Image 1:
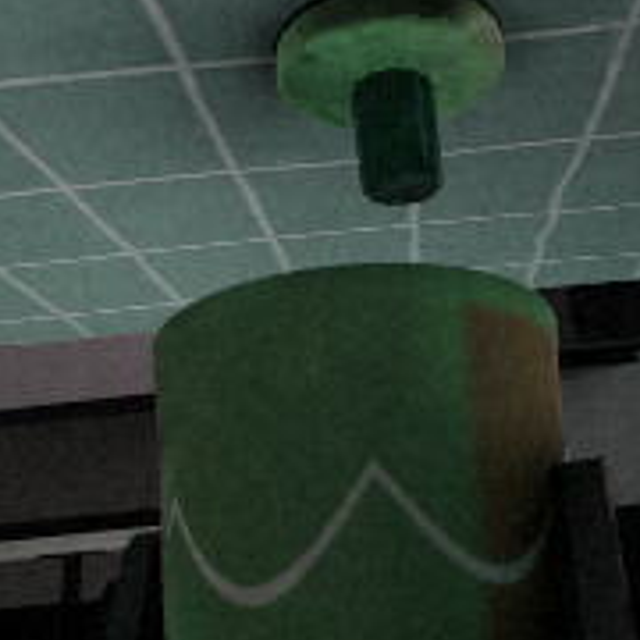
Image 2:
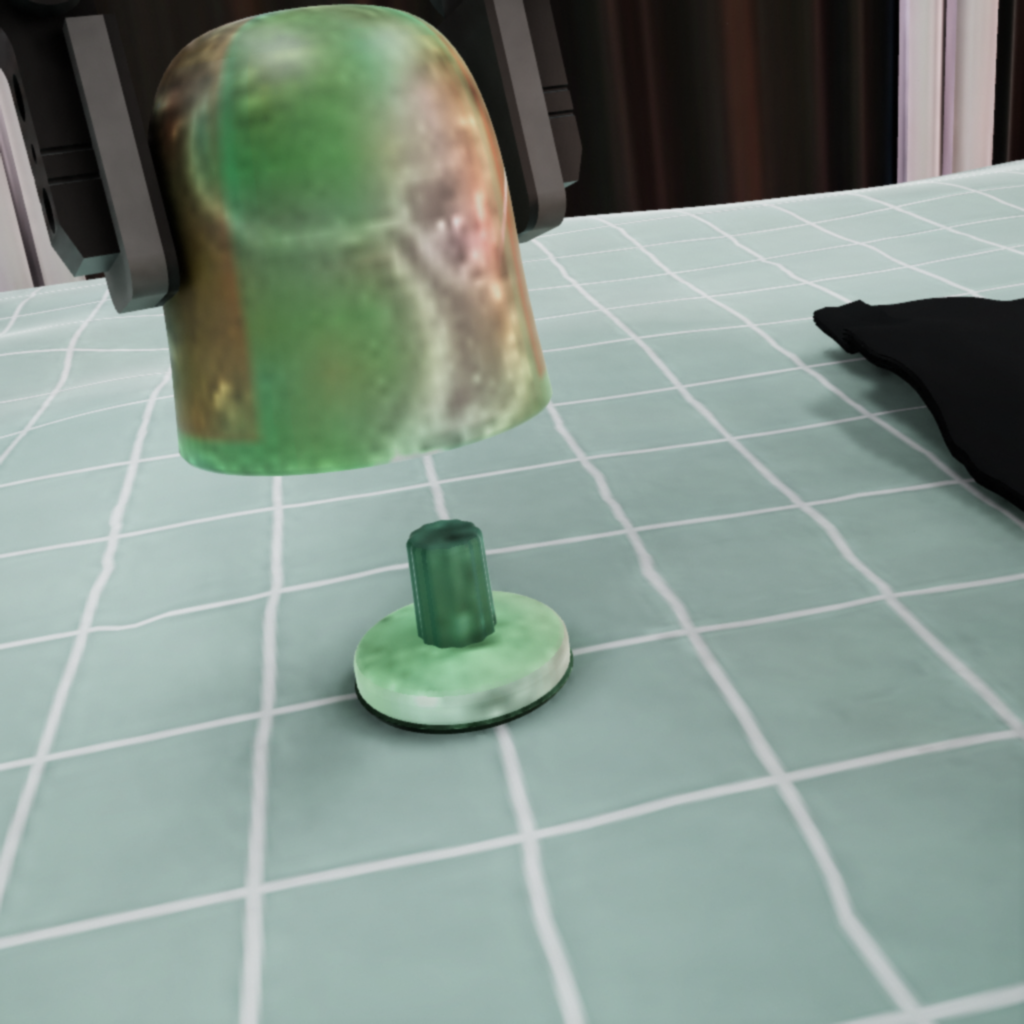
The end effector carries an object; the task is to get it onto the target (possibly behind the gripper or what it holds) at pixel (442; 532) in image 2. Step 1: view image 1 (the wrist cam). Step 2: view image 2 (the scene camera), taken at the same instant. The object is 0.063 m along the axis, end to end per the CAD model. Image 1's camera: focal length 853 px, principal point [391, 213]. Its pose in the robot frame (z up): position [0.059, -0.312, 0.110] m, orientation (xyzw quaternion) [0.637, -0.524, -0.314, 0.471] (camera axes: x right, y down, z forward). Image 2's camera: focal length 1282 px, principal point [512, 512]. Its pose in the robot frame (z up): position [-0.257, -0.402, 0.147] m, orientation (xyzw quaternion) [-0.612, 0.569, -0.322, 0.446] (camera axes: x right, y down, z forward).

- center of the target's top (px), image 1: [402, 193]
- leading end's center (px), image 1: [356, 340]
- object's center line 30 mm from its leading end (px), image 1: [372, 549]
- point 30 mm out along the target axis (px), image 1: [422, 380]
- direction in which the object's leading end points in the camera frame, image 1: [-0.09, -0.89, 0.45]
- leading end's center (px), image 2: [368, 422]
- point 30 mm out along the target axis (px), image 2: [417, 365]
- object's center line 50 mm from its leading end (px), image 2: [315, 102]
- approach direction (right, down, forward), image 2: [0.11, 0.91, 0.40]
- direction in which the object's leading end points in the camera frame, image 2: [0.13, 0.95, 0.30]
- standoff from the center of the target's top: 22 mm
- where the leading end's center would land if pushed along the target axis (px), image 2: [389, 547]
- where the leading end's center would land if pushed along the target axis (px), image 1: [345, 205]
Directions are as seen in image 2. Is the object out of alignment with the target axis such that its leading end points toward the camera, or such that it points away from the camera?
toward
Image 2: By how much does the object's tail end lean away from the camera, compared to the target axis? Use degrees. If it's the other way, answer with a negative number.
6
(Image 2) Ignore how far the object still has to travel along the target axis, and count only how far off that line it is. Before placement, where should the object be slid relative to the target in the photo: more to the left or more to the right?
It should be slid more to the right.
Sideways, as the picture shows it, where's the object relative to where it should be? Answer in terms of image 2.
Too far left
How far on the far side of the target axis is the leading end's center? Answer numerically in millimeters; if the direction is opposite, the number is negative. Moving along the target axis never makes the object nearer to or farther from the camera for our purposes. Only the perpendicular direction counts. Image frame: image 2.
-3
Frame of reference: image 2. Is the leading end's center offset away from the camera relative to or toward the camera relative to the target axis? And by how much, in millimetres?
toward, 3 mm
